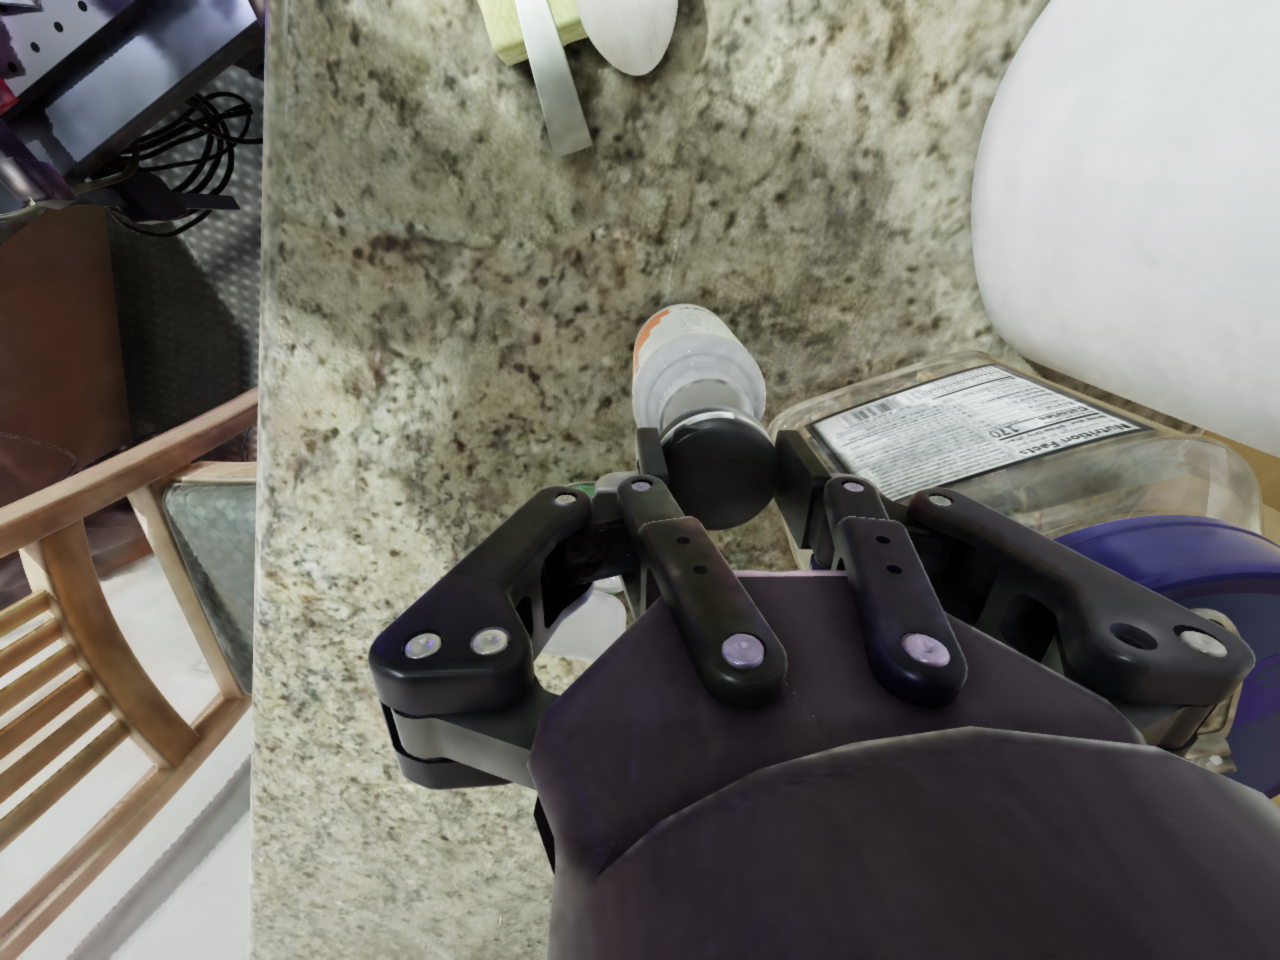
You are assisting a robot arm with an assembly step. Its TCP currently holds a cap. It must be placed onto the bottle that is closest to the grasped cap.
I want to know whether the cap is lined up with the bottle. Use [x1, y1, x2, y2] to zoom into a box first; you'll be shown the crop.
[610, 340, 830, 560]
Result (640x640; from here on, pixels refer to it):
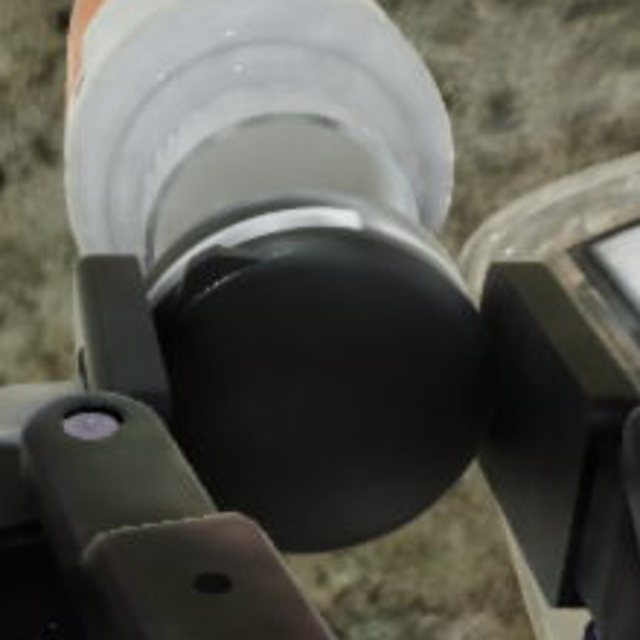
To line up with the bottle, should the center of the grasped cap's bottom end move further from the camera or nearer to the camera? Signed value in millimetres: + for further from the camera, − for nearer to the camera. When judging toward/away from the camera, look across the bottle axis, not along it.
-10
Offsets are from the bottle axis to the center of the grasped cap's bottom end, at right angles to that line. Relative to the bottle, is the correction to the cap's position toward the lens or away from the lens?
Toward the lens
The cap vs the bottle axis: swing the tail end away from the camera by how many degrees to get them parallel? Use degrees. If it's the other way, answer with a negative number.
-5
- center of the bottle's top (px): (281, 246)
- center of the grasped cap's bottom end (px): (294, 347)
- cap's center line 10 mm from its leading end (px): (306, 392)
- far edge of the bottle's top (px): (319, 365)
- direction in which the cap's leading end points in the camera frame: [-0.01, -0.52, 0.85]
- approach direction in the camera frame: [-0.01, -0.45, 0.89]
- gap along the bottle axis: 5 mm
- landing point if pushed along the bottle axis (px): (289, 329)
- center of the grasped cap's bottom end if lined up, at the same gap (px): (286, 262)
